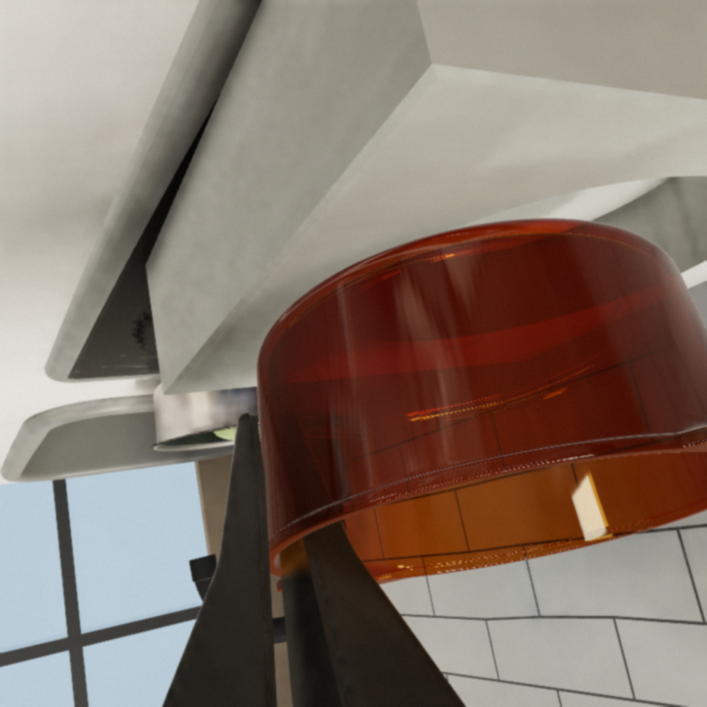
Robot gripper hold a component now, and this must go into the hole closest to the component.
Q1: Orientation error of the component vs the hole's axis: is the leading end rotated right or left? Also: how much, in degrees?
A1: Left, 1 deg
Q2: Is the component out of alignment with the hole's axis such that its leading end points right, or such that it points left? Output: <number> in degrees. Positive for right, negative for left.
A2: -1
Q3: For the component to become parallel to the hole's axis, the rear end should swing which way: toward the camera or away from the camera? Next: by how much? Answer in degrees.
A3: Away, 12 deg
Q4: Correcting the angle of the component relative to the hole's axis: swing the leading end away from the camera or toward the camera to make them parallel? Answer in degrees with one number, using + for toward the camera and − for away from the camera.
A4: 12
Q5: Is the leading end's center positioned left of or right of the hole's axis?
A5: Left
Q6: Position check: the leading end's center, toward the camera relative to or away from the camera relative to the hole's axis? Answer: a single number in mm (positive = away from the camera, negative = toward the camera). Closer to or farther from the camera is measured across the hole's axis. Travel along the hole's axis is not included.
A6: -4.7
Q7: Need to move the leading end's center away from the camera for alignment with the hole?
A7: Yes
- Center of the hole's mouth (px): (536, 278)
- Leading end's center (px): (461, 334)
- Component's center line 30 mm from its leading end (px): (496, 483)
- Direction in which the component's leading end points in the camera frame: [-0.15, -0.89, 0.42]
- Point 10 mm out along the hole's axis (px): (549, 326)
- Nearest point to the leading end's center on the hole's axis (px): (547, 318)
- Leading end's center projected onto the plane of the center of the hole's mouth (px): (451, 294)
